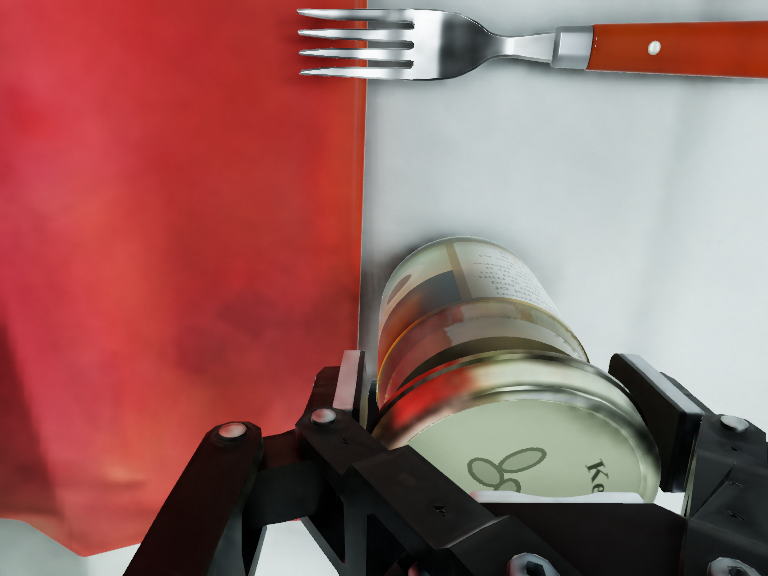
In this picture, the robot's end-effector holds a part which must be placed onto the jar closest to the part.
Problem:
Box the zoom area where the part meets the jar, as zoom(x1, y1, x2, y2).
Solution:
zoom(280, 50, 720, 490)
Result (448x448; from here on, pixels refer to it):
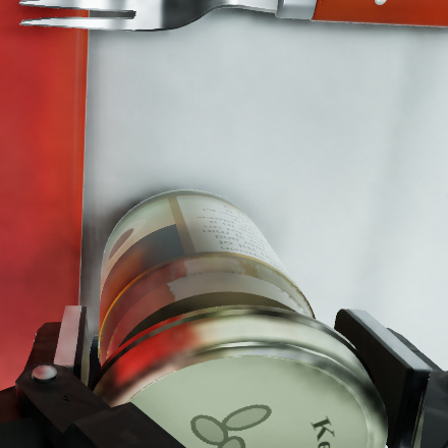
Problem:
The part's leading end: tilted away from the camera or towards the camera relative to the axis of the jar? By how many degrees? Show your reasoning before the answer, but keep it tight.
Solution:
If it were straight, the part would be seen about 43° from end-on
It's seen about 49° from end-on
Its tail end leans 49 - 43 = 6° away from the camera, so its leading end points towards the camera
=> Towards, 6 degrees
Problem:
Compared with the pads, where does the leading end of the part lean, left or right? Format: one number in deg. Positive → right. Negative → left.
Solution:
0
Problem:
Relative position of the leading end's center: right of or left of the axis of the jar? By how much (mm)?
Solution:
Left, 0.4 mm
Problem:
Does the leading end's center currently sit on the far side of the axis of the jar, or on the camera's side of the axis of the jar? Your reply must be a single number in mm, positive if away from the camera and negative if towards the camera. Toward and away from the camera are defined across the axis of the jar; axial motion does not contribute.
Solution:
-6.3
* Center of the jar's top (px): x=218, y=391
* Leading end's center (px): x=225, y=421
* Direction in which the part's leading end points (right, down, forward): [0.00, -0.49, 0.87]
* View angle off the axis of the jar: 40 degrees
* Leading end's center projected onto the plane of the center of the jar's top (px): x=212, y=374
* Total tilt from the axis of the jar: 6 degrees
